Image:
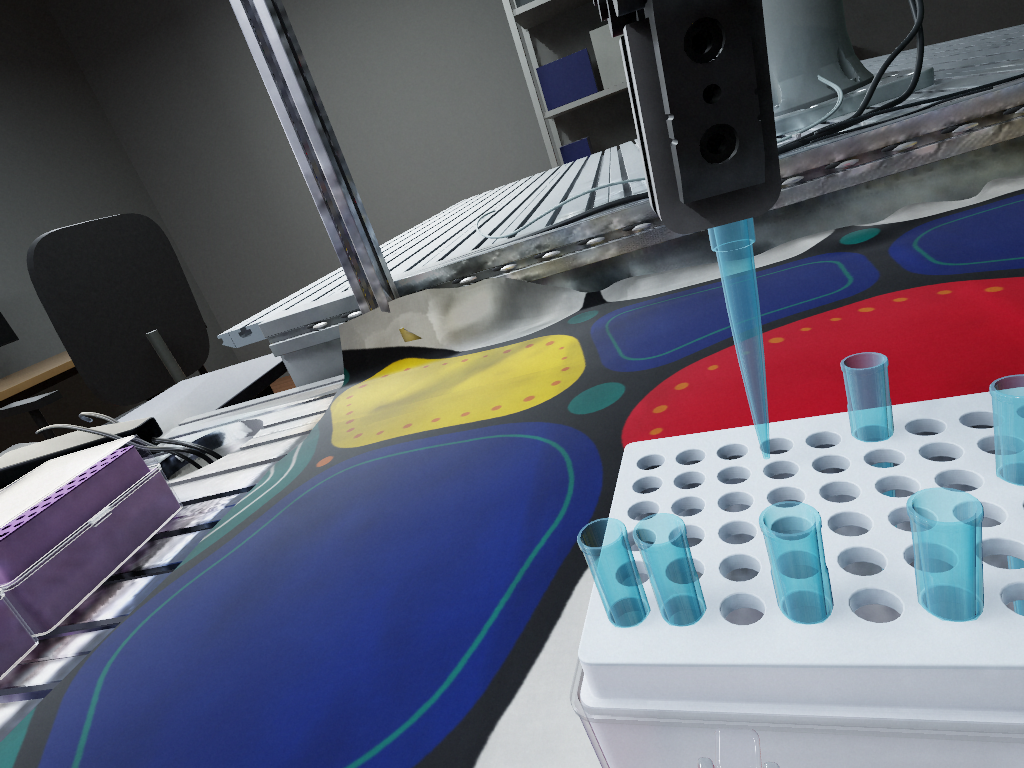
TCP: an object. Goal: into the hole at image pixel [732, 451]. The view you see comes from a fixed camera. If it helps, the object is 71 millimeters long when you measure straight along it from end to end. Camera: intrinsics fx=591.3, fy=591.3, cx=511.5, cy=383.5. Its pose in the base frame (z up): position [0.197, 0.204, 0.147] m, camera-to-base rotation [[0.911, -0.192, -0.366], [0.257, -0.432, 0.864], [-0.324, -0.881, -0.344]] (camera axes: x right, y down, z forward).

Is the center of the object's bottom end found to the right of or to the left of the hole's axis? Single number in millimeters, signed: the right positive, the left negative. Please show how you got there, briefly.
Leading end at (766, 457), hole at (732, 451)
Gap along the axis ≈ 1.8 mm
Pushed straight in, it lands at (768, 464)
Its miss has a component of 32.0 px to the right
Scale that way ≈ 4.3 px/mm
Offset = 32.0 / 4.3 = 7.4 mm
So: +7.4
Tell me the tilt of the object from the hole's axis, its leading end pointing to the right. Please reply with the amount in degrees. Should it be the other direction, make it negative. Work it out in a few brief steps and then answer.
Leading end at (766, 457)
50 mm back along its center line: (735, 255)
If it were straight, that would be at (724, 258)
The difference has a component of 11.0 px to the right
At about 5.14 px/mm, that's 11.0 / 5.14 = 2.1 mm
Its back end leans asin(2.1 / 50) = 2° that way, so its leading end points to the left
So: -2
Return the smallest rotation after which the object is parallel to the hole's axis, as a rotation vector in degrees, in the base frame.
[1, -2, 0]
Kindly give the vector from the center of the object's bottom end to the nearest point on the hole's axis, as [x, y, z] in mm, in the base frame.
[-7.7, 8.0, 0.0]
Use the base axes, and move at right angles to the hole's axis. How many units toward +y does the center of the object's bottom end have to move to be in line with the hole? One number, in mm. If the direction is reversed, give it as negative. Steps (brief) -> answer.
Move to the right ≈ -7.4 mm, along [1.00, 0.03, 0.00]
Move away from the viewer ≈ 8.2 mm, along [-0.03, 1.00, 0.00]
y: -7.4 × 0.03 + 8.2 × 1.0 = 8.0 mm
So: +8.0
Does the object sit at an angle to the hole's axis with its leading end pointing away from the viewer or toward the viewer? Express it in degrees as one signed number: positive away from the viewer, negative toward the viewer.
-1
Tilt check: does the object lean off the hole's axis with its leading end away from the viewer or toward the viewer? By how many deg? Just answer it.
1° toward
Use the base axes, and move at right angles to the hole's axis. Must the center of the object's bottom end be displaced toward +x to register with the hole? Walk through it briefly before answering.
Move to the right ≈ -7.4 mm, along [1.00, 0.03, 0.00]
Move away from the viewer ≈ 8.2 mm, along [-0.03, 1.00, 0.00]
x: -7.4 × 1.0 + 8.2 × -0.03 = -7.6 mm
So: No
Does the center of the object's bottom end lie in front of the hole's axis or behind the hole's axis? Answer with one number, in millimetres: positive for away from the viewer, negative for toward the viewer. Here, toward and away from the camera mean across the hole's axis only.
-8.2
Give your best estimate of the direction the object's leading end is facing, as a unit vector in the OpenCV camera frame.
[0.28, 0.89, 0.35]
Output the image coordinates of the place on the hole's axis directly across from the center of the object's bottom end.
(731, 445)
